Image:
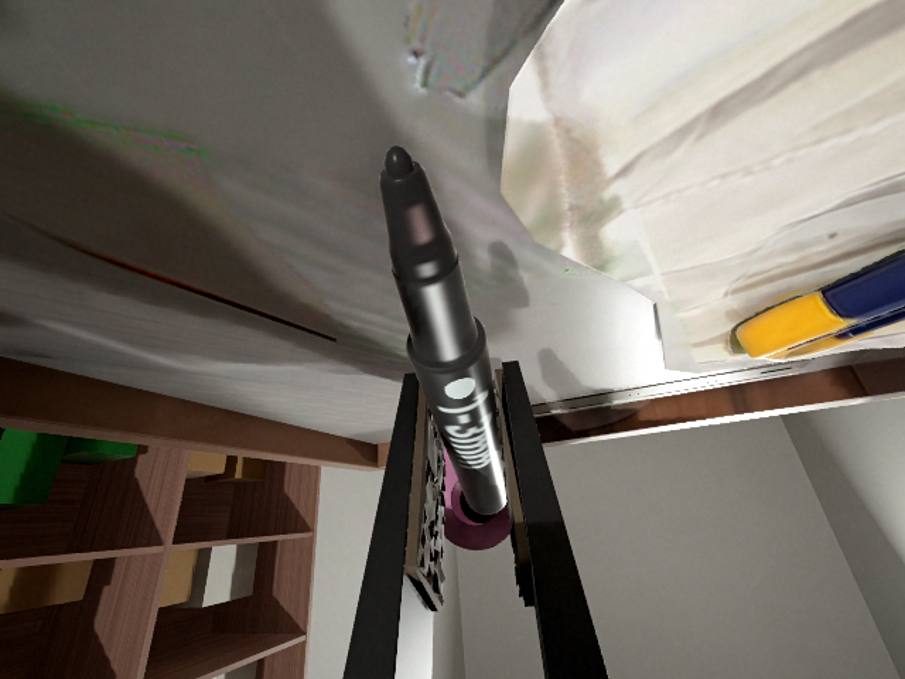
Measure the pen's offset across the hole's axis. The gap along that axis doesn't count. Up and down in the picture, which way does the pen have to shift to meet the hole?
Down
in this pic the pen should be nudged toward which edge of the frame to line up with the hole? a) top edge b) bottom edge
b
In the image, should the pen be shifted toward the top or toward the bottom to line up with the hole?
Toward the bottom
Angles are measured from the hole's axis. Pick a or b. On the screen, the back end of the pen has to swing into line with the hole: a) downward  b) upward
a
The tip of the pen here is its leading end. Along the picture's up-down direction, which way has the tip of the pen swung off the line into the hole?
Downward
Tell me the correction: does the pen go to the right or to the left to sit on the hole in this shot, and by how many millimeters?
To the left, 5.8 millimeters
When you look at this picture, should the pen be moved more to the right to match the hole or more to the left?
left
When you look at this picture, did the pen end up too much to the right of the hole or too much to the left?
right
